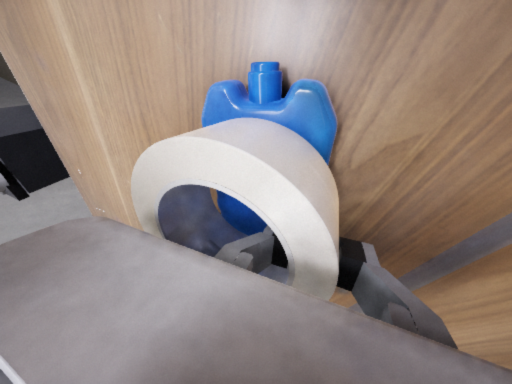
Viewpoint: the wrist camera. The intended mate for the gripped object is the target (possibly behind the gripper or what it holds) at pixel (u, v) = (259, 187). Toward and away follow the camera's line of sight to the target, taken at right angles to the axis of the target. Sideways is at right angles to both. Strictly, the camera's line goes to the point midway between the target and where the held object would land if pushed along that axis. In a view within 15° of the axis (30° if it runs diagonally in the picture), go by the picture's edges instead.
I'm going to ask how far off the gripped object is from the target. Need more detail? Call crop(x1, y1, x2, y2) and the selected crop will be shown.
crop(120, 0, 410, 290)
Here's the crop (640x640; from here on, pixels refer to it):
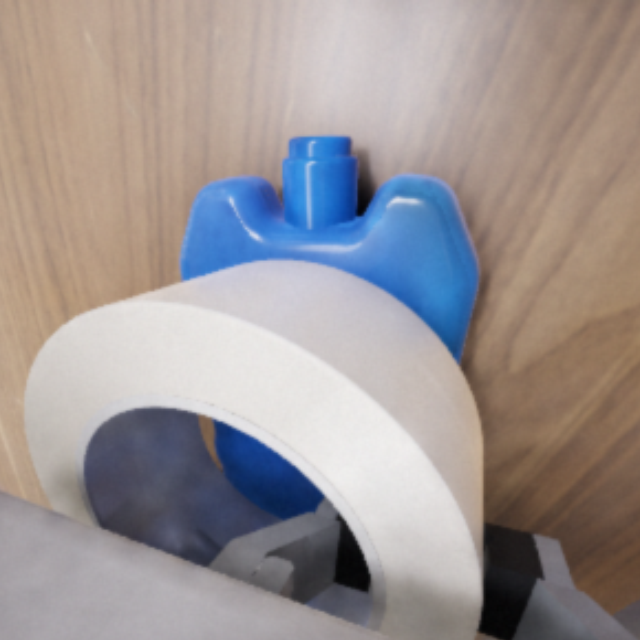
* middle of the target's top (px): (306, 413)
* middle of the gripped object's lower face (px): (293, 443)
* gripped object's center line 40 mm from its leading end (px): (233, 524)
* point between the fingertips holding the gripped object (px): (430, 527)
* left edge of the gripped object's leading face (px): (156, 350)
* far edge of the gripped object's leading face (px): (239, 529)
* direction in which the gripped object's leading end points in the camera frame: [0.38, -0.48, 0.79]
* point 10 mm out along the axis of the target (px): (296, 430)
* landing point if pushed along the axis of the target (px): (299, 433)
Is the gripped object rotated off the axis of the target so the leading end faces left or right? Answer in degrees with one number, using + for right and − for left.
3.6
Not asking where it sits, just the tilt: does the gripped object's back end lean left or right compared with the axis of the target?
left
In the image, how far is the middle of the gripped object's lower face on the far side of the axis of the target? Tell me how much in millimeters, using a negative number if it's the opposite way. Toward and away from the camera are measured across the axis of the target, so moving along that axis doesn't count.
9.4
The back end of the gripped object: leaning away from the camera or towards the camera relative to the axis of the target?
towards
